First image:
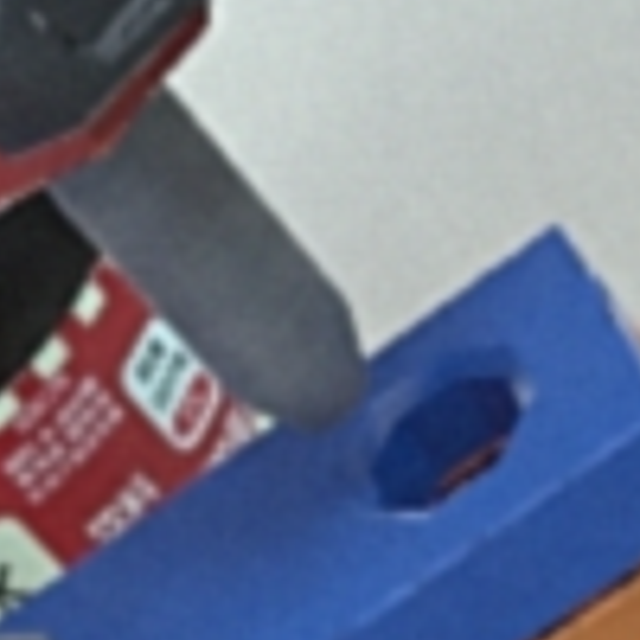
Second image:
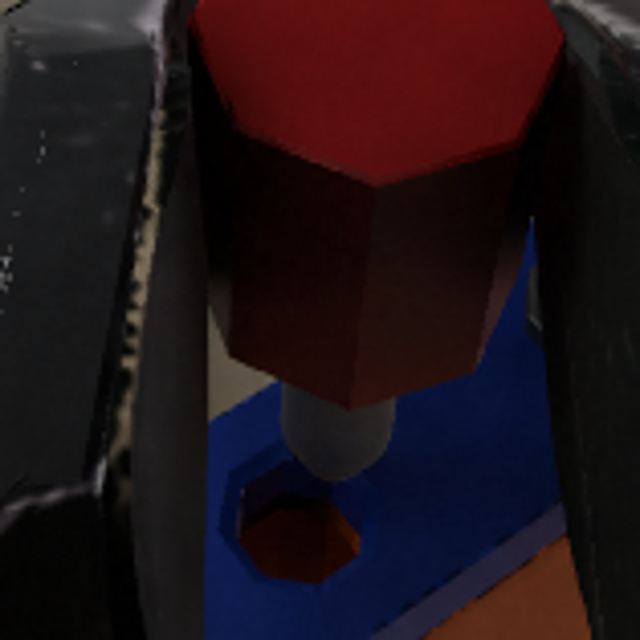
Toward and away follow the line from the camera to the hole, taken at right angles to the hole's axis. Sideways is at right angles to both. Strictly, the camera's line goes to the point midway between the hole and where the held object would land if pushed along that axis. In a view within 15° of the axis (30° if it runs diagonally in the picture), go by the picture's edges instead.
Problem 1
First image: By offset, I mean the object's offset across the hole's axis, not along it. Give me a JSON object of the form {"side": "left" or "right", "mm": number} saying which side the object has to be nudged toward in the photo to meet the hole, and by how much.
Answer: {"side": "right", "mm": 2.7}
